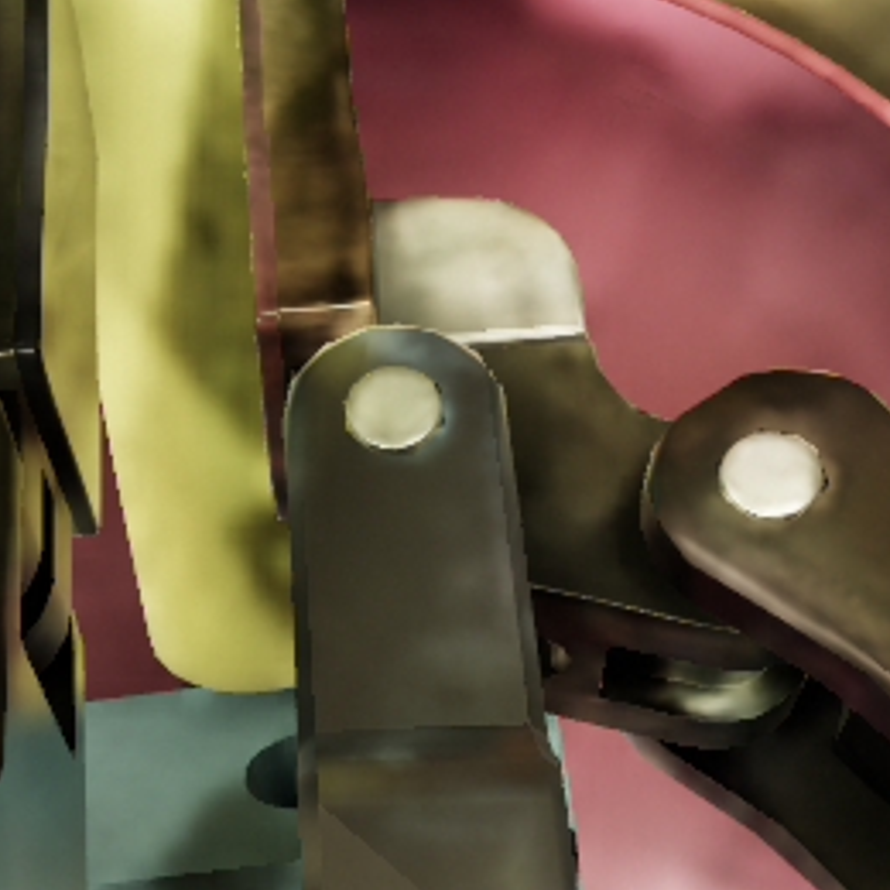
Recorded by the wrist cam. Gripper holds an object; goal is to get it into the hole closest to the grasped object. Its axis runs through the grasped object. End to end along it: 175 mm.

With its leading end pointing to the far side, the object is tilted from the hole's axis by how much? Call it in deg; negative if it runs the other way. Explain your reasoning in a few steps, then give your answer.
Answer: If it were straight, the object would be seen about 39° from end-on
It's seen about 43° from end-on
Its back end leans 43 - 39 = 4° to the far side, so its leading end points to the near side
So: -4
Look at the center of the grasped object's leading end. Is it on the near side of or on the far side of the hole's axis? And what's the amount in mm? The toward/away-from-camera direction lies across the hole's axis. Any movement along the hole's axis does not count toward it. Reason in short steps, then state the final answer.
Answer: Leading end at (265, 681), hole at (356, 762)
Gap along the axis ≈ 3.0 mm
Pushed straight in, it lands at (271, 700)
Its miss has a component of 81.8 px to the far side
Scale that way ≈ 8.32 px/mm
Offset = 81.8 / 8.32 = 9.8 mm
So: far side, 9.8 mm
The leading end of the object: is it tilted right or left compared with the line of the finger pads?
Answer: right
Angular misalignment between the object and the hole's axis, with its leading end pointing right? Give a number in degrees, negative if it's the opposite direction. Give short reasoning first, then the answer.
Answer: Leading end at (265, 681)
50 mm back along its center line: (196, 251)
If it were straight, that would be at (153, 284)
The difference has a component of 49.7 px right
At about 12.9 px/mm, that's 49.7 / 12.9 = 3.9 mm
Its back end leans asin(3.9 / 50) = 4° that way, so its leading end points left
So: -4
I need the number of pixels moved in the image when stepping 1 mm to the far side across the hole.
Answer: 8.6
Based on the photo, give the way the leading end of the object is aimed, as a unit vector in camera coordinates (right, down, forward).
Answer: [0.09, 0.73, 0.68]
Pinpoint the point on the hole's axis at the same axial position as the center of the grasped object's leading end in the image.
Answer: (351, 744)
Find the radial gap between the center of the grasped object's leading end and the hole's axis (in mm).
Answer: 11.7 mm
